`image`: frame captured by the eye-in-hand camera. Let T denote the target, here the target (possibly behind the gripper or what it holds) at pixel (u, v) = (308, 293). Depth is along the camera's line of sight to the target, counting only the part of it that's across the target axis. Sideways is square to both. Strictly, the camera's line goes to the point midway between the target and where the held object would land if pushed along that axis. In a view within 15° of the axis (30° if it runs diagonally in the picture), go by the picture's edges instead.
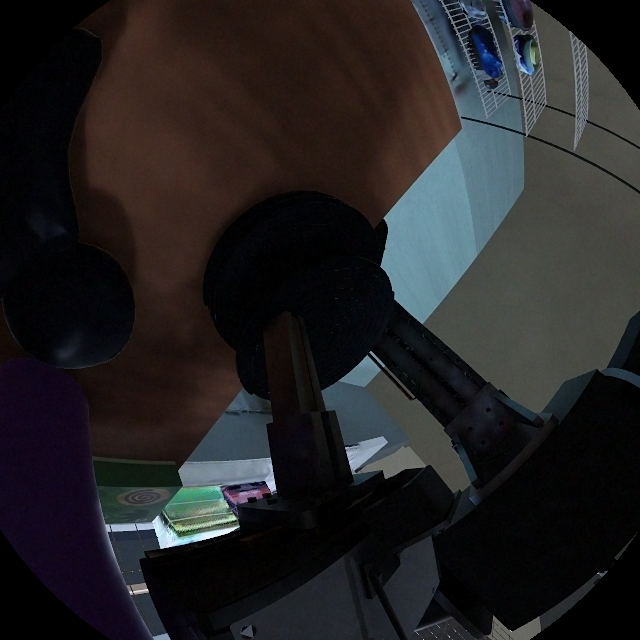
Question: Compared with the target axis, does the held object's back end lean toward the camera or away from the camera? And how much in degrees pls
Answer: away, 1°
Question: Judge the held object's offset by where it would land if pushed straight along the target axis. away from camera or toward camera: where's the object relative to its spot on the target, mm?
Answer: away from camera, 21.6 mm
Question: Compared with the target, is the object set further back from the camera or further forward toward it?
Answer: Further back
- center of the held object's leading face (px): [323, 338]
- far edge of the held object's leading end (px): [350, 365]
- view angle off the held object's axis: 57°
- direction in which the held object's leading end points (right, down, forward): [-0.53, -0.60, 0.60]
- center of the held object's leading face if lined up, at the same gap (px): [324, 309]
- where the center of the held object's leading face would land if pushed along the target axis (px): [309, 322]
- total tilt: 1°
